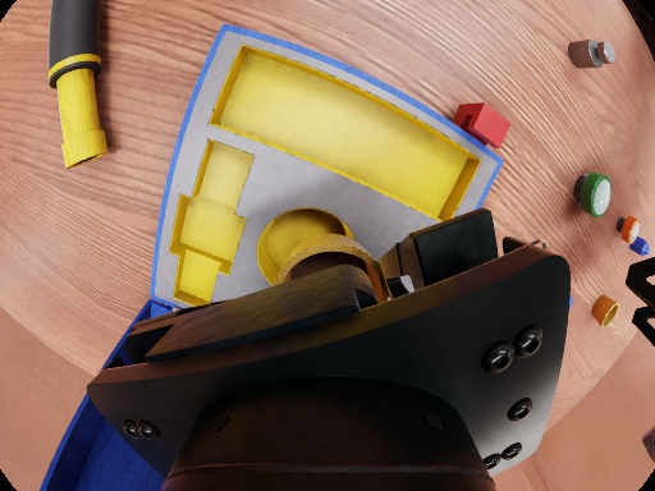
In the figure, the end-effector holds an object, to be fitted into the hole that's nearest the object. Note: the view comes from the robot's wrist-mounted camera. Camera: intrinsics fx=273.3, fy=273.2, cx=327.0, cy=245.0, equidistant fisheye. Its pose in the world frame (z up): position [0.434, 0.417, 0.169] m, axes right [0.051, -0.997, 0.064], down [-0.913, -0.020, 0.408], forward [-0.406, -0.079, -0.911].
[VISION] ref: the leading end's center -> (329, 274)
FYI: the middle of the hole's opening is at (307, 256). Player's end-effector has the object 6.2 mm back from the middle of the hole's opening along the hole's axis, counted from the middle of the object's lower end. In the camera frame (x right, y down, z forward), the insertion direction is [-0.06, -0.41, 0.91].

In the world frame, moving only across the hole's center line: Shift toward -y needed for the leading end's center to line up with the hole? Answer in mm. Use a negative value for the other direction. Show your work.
Move to the right ≈ -11.9 mm, along [0.10, -1.00, 0.00]
Move away from the viewer ≈ -9.2 mm, along [-1.00, -0.10, 0.00]
y: -11.9 × -1.0 + -9.2 × -0.1 = 12.8 mm
Answer: -12.8
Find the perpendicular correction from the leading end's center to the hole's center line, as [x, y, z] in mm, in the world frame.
[8.0, 12.7, 0.0]
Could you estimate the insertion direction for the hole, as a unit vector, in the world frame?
[0.00, 0.00, -1.00]
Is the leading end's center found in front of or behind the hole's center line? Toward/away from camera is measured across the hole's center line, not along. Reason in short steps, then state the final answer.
Leading end at (329, 274), hole at (307, 256)
Gap along the axis ≈ 6.2 mm
Pushed straight in, it lands at (328, 269)
Its miss has a component of 13.8 px away from the viewer
Scale that way ≈ 1.5 px/mm
Offset = 13.8 / 1.5 = 9.2 mm
Answer: Behind
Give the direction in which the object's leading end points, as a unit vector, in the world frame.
[-0.05, -0.02, -1.00]
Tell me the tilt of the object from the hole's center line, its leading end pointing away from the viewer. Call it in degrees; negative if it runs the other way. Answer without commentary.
3
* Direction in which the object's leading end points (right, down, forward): [-0.04, -0.36, 0.93]
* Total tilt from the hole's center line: 3°
